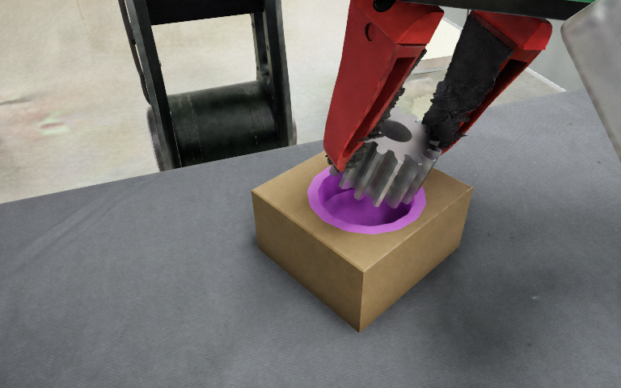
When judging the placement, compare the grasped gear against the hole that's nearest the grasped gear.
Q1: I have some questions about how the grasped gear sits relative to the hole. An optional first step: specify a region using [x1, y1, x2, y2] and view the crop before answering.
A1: [270, 80, 490, 300]
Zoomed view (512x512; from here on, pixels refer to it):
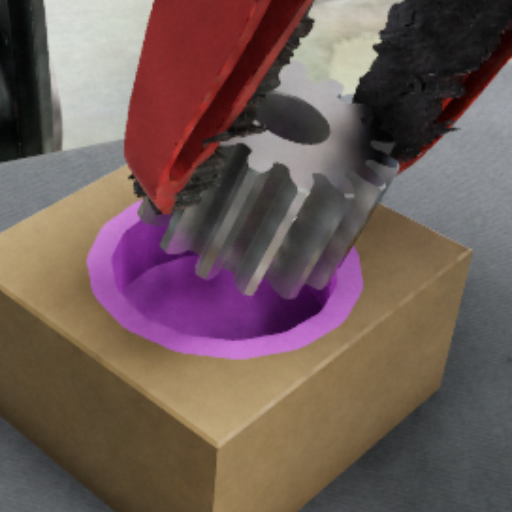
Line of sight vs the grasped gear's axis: 55°
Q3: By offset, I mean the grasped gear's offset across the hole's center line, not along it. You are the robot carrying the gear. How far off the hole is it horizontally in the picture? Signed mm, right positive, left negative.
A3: +2.1 mm
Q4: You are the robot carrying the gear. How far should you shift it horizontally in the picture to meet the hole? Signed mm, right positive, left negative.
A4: -2.1 mm
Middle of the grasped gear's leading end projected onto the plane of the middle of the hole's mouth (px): (234, 261)
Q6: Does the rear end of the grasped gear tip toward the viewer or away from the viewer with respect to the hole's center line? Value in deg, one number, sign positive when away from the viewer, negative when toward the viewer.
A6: -1
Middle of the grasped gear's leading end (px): (237, 220)
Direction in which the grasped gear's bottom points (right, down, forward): [-0.29, 0.71, 0.64]
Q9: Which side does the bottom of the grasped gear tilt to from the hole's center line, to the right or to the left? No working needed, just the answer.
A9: Left
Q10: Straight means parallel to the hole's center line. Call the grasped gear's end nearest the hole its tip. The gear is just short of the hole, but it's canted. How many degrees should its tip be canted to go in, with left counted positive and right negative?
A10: -18°
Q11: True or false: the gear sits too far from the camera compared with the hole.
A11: True
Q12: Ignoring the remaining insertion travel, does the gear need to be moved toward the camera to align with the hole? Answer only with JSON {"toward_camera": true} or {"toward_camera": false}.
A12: {"toward_camera": true}
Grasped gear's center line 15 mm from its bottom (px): (267, 160)
